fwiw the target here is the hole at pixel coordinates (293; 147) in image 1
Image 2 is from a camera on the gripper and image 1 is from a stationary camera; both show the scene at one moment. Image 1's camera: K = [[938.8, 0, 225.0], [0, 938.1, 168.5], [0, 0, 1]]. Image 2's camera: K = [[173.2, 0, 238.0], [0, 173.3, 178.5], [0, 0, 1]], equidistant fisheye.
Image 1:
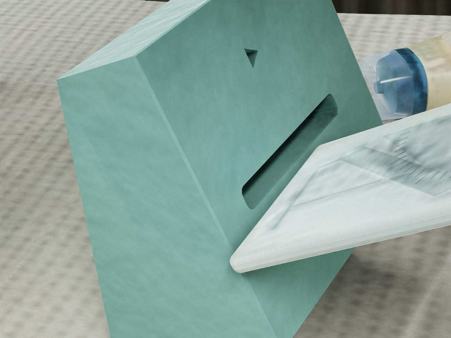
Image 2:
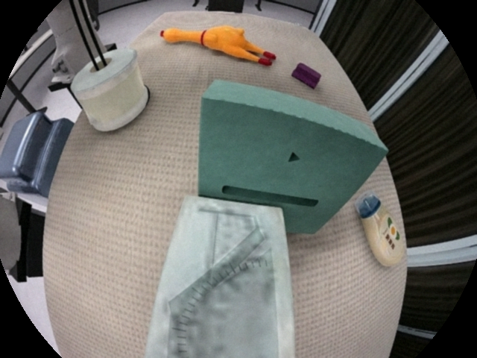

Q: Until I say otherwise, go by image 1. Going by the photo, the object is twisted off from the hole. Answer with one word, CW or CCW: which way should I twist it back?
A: CW

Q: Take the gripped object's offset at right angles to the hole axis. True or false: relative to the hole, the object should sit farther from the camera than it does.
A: True

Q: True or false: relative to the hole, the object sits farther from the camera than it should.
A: False

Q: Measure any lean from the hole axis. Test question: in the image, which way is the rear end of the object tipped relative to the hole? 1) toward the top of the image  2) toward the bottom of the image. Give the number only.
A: 1

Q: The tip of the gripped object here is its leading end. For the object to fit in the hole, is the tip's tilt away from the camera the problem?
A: Yes

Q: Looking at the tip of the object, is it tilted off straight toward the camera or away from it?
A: Away

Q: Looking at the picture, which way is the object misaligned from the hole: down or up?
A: Down
